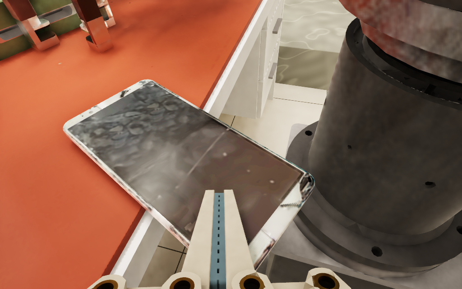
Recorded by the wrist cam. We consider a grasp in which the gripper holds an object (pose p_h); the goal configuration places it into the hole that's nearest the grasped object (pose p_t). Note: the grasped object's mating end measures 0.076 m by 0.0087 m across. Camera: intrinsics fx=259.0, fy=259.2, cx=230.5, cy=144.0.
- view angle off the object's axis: 40 deg
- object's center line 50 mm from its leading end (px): (150, 133)
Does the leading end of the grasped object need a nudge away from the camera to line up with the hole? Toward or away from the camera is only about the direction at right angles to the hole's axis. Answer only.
yes
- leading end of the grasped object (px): (108, 102)
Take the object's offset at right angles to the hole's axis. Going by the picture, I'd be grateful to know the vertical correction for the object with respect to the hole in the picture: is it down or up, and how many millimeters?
Up, 33.2 mm
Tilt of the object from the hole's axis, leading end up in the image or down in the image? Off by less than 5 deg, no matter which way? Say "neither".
neither
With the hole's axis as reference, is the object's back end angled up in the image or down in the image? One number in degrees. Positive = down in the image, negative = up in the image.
+4
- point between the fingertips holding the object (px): (219, 211)
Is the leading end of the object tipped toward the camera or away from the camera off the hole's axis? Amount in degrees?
0 deg
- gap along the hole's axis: 159.8 mm
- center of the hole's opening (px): (38, 22)
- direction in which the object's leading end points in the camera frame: [-0.77, -0.49, 0.42]
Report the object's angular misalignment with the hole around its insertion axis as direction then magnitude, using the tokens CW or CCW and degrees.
CW 2
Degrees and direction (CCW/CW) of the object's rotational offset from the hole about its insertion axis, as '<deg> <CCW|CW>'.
2 CW
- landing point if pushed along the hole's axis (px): (13, 45)
